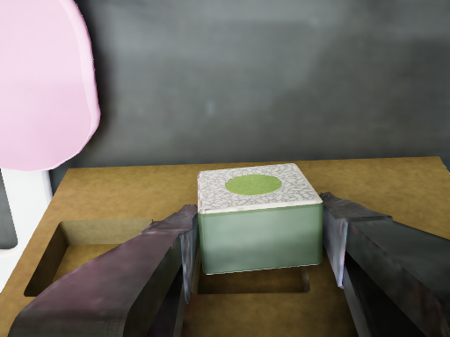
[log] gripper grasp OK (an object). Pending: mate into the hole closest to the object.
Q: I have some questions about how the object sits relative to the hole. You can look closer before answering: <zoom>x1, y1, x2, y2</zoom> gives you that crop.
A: <zoom>120, 117, 340, 337</zoom>
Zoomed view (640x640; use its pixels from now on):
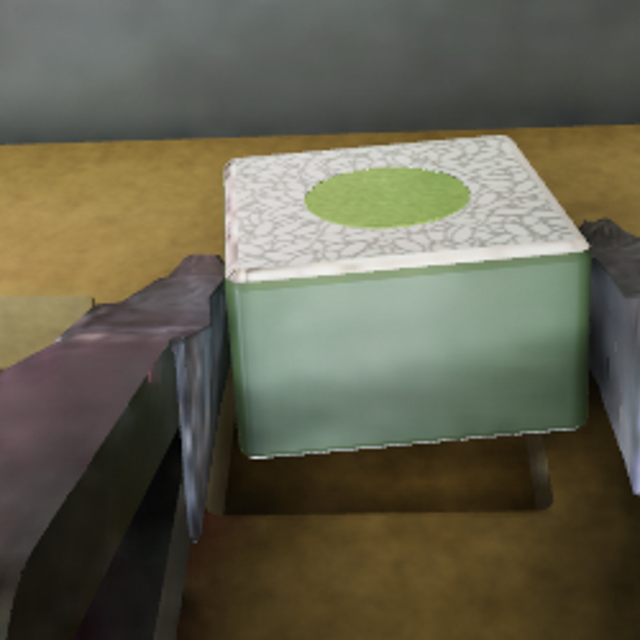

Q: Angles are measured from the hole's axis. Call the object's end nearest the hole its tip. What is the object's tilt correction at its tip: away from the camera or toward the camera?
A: The tip needs 11.6° away from the camera.

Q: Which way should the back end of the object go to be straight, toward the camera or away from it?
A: Toward the camera, by 11.6°.
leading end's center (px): [393, 356]
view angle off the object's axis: 57.7°
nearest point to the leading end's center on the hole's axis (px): [373, 357]

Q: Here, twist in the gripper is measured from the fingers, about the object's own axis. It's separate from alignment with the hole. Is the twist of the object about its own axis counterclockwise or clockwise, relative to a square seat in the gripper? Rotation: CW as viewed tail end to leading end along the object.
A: counterclockwise
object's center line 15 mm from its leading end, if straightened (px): [390, 260]
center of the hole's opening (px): [374, 389]
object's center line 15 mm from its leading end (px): [389, 245]

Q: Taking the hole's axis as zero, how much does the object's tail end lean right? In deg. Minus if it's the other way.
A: -0.1

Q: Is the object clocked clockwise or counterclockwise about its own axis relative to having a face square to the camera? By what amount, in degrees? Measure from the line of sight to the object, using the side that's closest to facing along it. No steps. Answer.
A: 7.0° counterclockwise
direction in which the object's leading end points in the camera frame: [0.05, 0.92, 0.39]
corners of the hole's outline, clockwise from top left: [229, 291], [518, 283], [554, 510], [203, 516]
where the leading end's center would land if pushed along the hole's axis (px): [394, 389]

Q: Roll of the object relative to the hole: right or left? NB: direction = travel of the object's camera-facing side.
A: right

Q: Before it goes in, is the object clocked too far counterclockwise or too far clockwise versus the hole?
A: counterclockwise

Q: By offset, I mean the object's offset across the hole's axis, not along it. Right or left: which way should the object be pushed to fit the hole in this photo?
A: It should be pushed to the left.

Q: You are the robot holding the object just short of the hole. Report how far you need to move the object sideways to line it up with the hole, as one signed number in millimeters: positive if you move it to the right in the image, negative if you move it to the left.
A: -2.4 mm
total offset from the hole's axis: 2.4 mm
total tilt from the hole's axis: 11.6°
